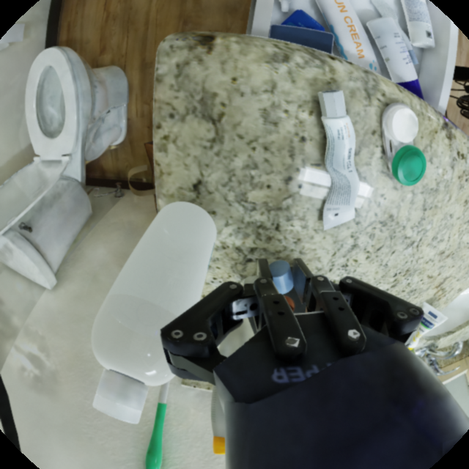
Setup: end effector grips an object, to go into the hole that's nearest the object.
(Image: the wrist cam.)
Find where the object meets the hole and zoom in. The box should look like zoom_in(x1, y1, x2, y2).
zoom_in(230, 240, 330, 340)
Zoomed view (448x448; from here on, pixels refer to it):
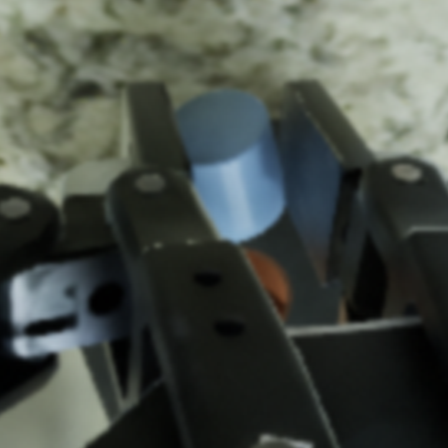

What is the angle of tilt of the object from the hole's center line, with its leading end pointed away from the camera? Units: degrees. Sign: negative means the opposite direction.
-7.4

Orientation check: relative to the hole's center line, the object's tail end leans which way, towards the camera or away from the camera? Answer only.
Away

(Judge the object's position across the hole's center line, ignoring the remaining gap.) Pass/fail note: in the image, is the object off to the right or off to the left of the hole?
Off to the right

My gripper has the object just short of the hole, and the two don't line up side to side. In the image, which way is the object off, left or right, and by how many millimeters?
Right, 4.5 mm

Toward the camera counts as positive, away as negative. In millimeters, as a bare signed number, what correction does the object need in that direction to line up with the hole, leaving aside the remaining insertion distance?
10.3

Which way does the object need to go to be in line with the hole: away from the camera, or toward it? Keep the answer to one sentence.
It needs to go toward the camera.
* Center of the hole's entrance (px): (230, 299)
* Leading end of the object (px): (233, 202)
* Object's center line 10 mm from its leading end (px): (223, 164)
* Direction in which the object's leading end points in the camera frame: [0.32, 0.83, 0.46]
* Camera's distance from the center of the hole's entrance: 18.9 cm
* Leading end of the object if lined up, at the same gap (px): (219, 251)
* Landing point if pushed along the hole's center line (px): (243, 253)
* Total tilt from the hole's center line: 7.6 deg
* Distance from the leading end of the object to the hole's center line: 11.3 mm
